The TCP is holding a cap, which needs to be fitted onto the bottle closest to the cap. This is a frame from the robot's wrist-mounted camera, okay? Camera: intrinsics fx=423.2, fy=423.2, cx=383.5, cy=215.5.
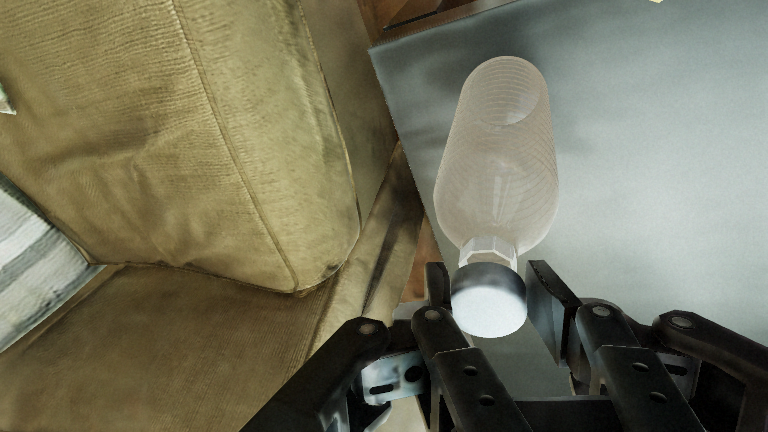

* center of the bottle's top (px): [487, 270]
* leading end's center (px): [486, 288]
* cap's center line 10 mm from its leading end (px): [485, 307]
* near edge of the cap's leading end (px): [488, 260]
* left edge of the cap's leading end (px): [448, 285]
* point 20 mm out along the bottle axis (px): [484, 306]
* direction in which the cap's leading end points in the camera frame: [0.22, -0.59, 0.78]
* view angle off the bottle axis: 44°
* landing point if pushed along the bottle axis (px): [488, 265]

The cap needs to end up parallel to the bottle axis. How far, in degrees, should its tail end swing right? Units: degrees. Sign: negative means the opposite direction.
-1

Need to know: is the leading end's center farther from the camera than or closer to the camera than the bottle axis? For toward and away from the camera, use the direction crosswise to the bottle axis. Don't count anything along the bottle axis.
closer
